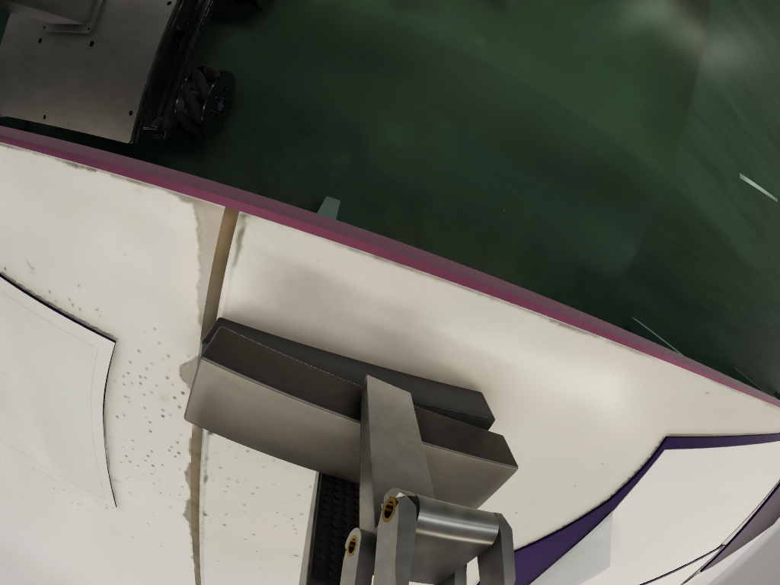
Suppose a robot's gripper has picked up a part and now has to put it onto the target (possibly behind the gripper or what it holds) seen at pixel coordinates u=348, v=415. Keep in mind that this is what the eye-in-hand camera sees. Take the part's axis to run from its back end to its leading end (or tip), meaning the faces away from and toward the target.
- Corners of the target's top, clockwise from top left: [201, 339], [497, 419], [466, 463], [193, 397]
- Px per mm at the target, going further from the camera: 1.5
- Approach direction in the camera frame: [-0.10, -0.38, 0.92]
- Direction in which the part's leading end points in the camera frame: [-0.10, -0.38, 0.92]
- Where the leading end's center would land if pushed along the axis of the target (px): [361, 412]
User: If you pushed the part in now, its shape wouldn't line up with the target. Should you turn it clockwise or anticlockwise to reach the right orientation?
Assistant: Turn it anticlockwise.
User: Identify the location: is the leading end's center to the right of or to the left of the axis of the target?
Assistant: Right
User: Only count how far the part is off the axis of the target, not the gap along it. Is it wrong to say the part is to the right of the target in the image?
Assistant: No
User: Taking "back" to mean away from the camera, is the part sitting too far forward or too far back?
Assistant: too far forward
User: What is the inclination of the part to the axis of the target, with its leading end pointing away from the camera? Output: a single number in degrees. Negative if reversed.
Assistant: 0
